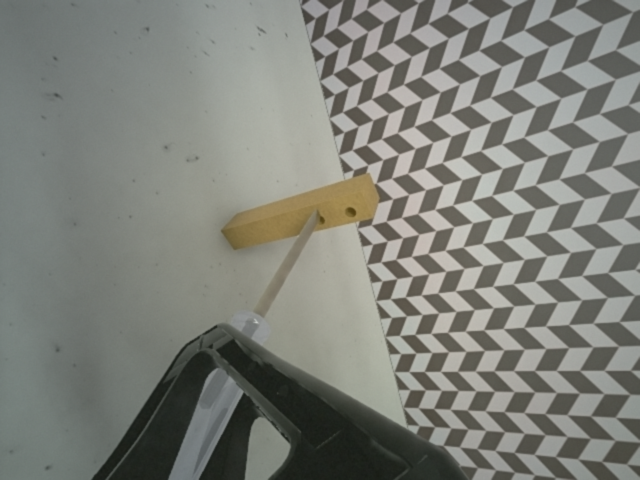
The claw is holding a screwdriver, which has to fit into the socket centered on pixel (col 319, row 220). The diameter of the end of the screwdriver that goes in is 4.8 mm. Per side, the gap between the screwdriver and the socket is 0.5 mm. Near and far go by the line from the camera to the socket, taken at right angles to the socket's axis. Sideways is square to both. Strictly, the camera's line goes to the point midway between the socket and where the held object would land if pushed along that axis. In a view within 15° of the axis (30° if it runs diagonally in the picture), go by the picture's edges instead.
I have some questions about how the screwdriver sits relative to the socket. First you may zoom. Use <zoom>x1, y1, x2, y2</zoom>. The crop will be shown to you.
<zoom>260, 170, 360, 270</zoom>
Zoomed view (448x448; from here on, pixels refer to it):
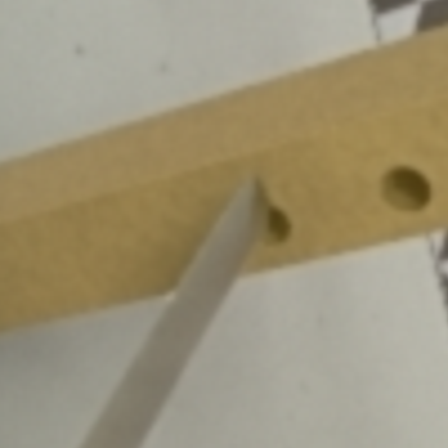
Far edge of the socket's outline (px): [256, 241]
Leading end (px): [262, 190]

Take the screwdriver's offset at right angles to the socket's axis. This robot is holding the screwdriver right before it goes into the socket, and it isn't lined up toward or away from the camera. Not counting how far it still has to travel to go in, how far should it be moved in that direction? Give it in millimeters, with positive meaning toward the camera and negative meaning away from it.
-6 mm

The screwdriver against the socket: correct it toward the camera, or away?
away
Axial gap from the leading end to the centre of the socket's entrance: 3 mm
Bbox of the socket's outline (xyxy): [243, 203, 290, 245]

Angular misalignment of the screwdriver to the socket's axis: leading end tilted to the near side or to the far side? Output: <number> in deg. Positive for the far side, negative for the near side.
-0.2
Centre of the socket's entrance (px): [266, 224]
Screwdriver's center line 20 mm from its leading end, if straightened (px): [202, 292]
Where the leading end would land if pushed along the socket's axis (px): [270, 177]
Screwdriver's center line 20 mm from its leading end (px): [201, 292]
